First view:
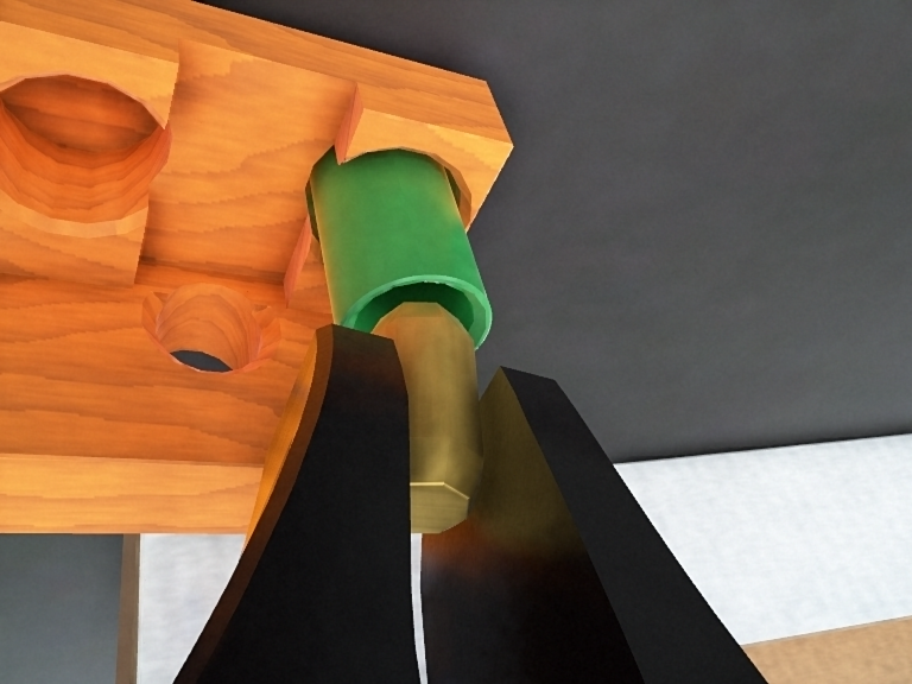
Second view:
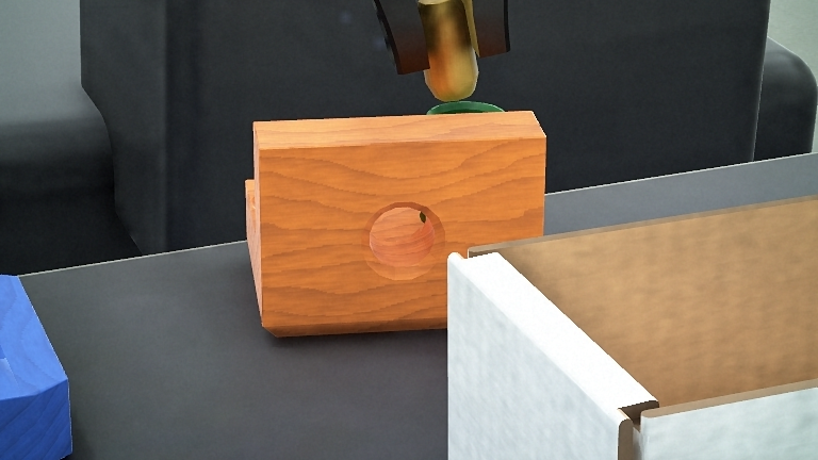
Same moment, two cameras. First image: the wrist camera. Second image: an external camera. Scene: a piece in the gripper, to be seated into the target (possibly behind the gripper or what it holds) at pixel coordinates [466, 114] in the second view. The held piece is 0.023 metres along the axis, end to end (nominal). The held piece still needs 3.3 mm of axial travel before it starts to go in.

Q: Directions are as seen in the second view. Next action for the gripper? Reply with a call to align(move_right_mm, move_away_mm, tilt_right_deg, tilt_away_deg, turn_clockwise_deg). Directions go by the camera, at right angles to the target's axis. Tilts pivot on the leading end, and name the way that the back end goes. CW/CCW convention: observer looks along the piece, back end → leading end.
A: align(2.6, -3.8, 11, 1, 0)
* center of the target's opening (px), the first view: x=416, y=333
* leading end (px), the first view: x=419, y=328
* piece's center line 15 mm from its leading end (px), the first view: x=421, y=439
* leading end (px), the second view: x=455, y=94
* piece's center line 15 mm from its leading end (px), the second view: x=443, y=31
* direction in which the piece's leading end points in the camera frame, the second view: [0.18, 0.90, 0.40]
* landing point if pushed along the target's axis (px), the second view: x=455, y=108
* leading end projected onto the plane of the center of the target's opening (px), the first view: x=413, y=306

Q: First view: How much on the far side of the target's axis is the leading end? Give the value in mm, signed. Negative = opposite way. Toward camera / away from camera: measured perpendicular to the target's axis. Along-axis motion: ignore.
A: -4.6

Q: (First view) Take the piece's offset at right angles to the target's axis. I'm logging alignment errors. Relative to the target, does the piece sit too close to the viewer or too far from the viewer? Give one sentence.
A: It sits too close to the viewer.
